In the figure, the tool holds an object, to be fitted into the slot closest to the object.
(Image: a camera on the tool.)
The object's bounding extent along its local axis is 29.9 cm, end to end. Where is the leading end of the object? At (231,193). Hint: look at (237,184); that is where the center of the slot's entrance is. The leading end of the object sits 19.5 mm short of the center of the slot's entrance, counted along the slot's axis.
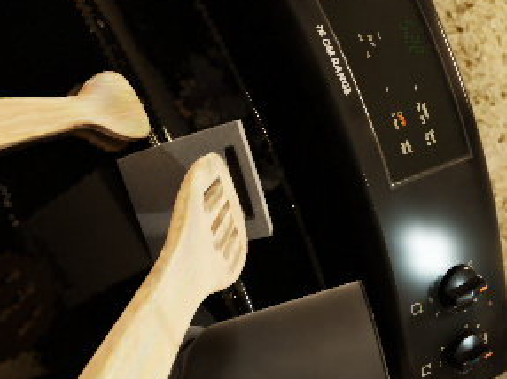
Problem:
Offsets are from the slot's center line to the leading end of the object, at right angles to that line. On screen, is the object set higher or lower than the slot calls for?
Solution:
lower

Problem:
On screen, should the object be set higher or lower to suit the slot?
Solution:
higher

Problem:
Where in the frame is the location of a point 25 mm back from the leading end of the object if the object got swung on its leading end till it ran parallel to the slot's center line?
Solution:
(225,202)

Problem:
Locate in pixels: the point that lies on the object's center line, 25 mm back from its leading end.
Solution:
(225,206)

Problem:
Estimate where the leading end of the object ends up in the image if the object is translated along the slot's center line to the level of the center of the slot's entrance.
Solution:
(235,187)

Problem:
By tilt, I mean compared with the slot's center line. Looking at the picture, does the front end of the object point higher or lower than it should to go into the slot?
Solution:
higher
